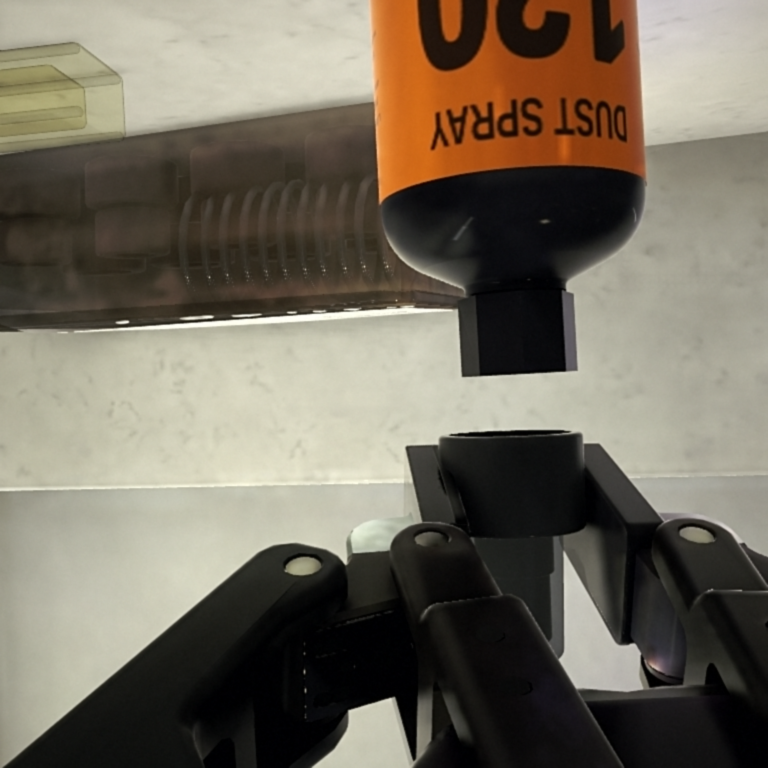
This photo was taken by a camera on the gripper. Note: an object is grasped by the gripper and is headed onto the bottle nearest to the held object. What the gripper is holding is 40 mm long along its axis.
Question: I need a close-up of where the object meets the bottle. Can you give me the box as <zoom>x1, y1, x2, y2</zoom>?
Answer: <zoom>320, 250, 710, 640</zoom>
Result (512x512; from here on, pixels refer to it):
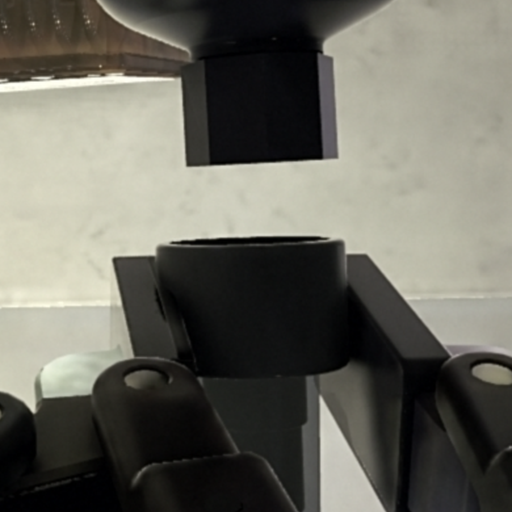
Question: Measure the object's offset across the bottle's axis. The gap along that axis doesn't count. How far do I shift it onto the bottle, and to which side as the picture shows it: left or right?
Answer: 2.2 mm to the right
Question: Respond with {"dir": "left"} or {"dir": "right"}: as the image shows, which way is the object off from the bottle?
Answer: {"dir": "left"}
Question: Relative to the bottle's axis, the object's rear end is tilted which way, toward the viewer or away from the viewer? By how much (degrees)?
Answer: 1° toward
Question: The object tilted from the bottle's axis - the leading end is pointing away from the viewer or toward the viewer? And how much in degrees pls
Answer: 1° away
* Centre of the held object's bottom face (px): (249, 240)
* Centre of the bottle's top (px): (260, 163)
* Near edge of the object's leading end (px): (248, 245)
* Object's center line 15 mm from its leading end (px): (253, 349)
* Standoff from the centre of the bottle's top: 10.6 mm
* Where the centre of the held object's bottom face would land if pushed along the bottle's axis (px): (244, 163)
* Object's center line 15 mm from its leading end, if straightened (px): (254, 348)
